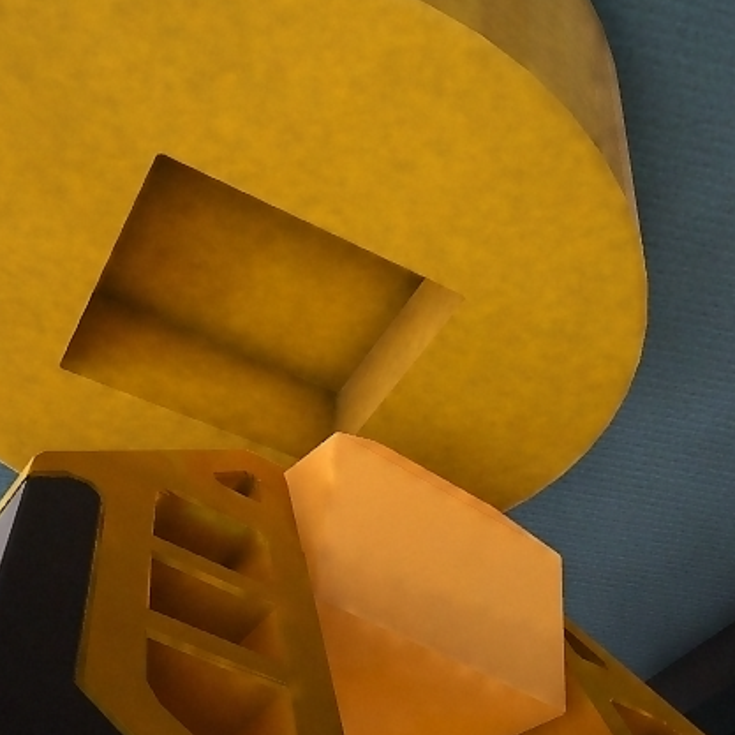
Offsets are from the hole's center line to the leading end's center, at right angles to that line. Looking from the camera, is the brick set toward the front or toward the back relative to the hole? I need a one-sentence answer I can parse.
It is set toward the back.
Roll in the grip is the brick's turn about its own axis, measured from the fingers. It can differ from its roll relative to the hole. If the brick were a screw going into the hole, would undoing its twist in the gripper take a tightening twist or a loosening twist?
It would take a loosening twist of 3 degrees.
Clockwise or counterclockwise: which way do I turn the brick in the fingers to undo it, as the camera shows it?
counterclockwise
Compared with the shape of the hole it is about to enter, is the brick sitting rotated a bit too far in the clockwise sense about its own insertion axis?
Yes
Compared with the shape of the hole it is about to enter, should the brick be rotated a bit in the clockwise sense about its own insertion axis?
No
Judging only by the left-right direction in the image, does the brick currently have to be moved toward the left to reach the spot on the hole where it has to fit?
Yes
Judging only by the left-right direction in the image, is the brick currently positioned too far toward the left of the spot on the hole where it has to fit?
No
